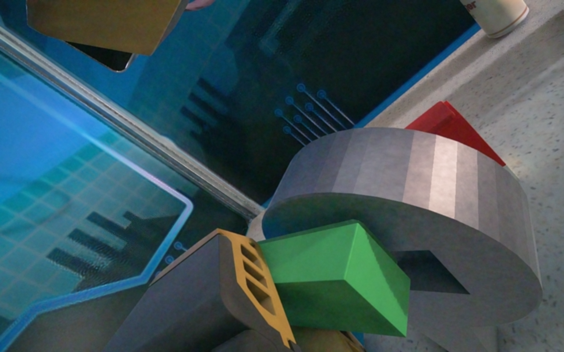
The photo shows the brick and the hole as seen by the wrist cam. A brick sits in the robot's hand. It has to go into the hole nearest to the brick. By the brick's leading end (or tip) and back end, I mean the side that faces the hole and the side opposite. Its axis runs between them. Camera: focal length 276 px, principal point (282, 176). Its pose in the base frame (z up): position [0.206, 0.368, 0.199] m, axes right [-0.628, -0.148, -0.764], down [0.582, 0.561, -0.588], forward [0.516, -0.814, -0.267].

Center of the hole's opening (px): (373, 271)
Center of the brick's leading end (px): (317, 251)
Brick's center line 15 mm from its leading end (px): (305, 284)
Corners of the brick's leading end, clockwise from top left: (253, 241), (358, 216), (401, 263), (290, 273)
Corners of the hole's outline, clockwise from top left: (301, 254), (429, 249), (470, 294), (339, 284)
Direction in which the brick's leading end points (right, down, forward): [0.37, -0.67, 0.64]
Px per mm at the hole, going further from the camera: 0.9
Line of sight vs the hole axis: 68 degrees
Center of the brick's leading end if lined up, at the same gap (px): (370, 285)
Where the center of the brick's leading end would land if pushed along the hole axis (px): (321, 237)
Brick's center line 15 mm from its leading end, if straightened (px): (305, 285)

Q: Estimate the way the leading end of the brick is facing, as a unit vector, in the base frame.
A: [-0.29, -0.95, -0.06]

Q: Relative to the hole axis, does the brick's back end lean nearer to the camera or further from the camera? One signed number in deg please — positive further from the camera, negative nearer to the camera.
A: -6

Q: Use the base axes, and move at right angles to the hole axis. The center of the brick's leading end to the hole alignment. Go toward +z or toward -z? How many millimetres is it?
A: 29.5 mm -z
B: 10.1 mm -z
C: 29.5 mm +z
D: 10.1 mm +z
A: A

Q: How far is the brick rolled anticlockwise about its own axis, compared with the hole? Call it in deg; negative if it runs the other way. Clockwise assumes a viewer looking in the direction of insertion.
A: 0

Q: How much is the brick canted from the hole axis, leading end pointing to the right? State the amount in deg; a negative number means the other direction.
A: -1

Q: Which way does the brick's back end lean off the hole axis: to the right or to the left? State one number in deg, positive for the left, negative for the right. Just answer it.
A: -1

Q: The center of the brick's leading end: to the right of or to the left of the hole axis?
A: Left

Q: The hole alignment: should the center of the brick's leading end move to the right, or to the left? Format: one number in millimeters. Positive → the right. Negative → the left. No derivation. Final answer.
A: +24.7

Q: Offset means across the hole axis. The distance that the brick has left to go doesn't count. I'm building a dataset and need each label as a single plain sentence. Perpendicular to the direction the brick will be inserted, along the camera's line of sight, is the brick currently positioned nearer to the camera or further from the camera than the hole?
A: It is positioned nearer to the camera.

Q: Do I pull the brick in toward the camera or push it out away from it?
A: Push it out away from the camera, 16.5 mm.

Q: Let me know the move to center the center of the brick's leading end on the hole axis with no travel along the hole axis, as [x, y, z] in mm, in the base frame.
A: [-2.7, 1.1, -29.5]
